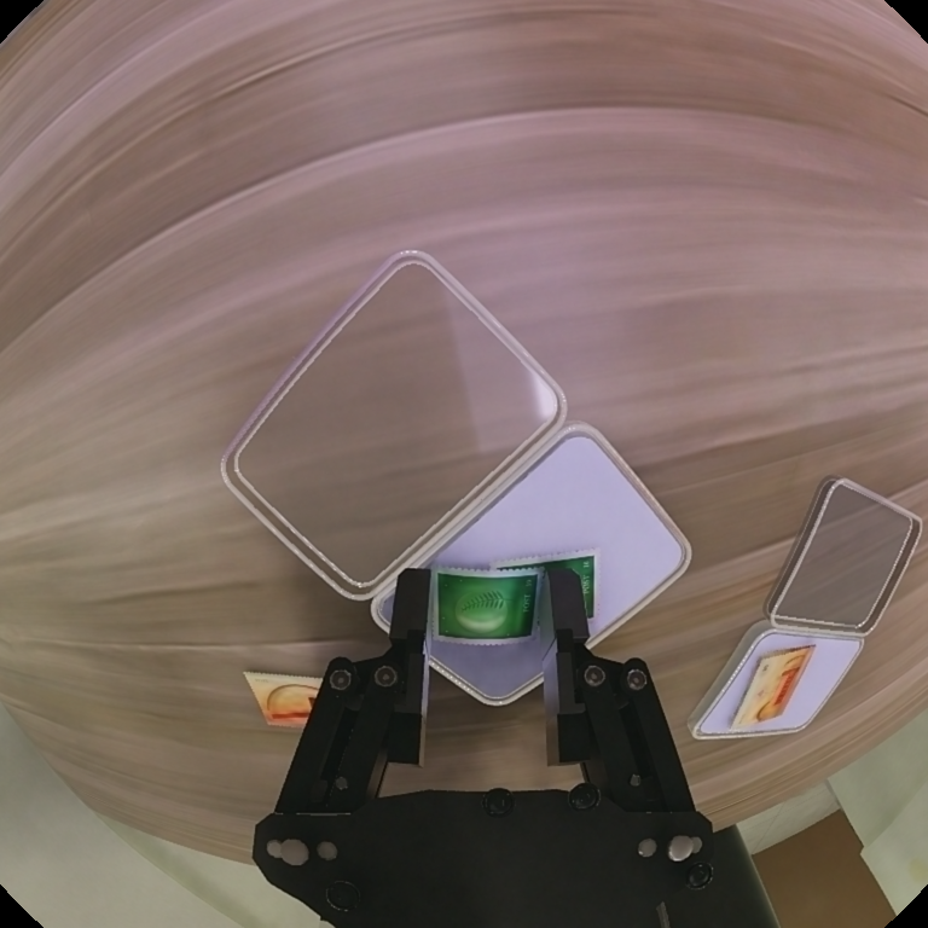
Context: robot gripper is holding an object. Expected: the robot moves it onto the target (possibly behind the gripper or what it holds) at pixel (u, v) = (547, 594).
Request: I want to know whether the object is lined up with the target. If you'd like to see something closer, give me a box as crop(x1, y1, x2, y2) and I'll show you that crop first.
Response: crop(290, 430, 710, 850)
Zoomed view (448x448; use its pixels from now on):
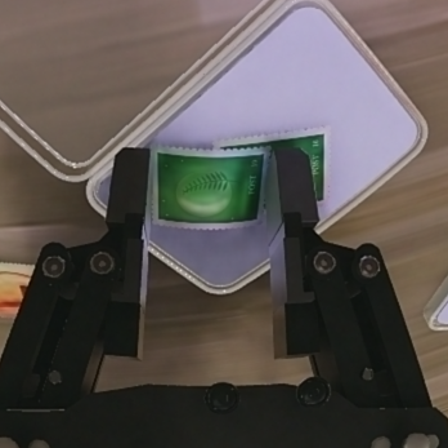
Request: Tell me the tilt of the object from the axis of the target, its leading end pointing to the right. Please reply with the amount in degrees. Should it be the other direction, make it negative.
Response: -0.1
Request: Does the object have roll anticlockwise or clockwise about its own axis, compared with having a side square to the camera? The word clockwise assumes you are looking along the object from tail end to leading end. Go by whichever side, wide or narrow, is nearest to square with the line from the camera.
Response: Clockwise
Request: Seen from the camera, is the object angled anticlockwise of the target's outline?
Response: No
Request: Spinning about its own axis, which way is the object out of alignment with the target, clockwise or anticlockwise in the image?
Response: It's out clockwise.
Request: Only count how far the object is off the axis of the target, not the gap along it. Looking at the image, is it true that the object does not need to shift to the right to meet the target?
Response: No
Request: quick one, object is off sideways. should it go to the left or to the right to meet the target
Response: to the right
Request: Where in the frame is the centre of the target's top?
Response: [274, 175]
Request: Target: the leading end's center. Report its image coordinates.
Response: [209, 186]
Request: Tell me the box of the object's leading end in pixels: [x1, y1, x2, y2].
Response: [150, 143, 271, 224]
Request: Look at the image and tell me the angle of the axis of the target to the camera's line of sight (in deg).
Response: 34.0°
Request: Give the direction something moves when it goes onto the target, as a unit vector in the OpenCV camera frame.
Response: [0.02, -0.26, 0.96]
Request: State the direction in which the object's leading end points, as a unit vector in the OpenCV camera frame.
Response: [0.02, -0.26, 0.97]
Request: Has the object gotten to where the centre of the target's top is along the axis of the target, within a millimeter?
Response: Yes
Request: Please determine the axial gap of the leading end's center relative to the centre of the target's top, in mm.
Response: 0.1 mm
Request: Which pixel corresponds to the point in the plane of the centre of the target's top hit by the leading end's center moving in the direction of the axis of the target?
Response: [209, 186]
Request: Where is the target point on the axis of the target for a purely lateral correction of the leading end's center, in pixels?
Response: [274, 176]
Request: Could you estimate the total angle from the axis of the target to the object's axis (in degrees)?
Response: 0.3°
